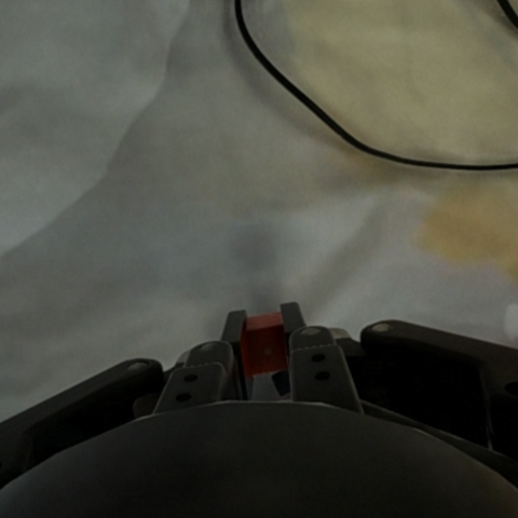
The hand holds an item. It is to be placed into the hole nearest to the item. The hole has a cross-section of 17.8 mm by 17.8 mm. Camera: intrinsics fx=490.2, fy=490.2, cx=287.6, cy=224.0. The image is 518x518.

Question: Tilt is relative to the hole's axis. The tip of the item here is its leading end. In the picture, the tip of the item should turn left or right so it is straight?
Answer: right
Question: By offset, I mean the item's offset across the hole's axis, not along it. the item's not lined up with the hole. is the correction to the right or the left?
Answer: to the right
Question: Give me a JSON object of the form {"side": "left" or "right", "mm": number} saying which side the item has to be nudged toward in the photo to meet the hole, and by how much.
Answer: {"side": "right", "mm": 7.3}
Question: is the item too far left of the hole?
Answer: yes
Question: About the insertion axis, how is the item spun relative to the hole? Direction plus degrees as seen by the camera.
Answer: CW 5°
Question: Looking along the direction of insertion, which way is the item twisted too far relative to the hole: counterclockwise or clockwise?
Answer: clockwise
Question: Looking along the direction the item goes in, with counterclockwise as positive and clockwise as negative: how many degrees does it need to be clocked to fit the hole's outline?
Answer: 5°
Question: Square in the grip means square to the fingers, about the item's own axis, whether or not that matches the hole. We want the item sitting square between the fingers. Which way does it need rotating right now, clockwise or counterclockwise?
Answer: It needs rotating clockwise, by 5°.
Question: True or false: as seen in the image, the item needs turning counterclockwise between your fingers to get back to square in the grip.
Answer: False
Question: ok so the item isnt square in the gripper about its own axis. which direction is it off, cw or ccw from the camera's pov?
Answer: ccw
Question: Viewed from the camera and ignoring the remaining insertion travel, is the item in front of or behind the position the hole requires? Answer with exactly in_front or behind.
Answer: in_front
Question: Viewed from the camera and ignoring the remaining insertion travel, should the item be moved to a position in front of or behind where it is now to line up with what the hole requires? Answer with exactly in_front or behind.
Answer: behind
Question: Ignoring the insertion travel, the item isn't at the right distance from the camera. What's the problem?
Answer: It's too close to the camera.
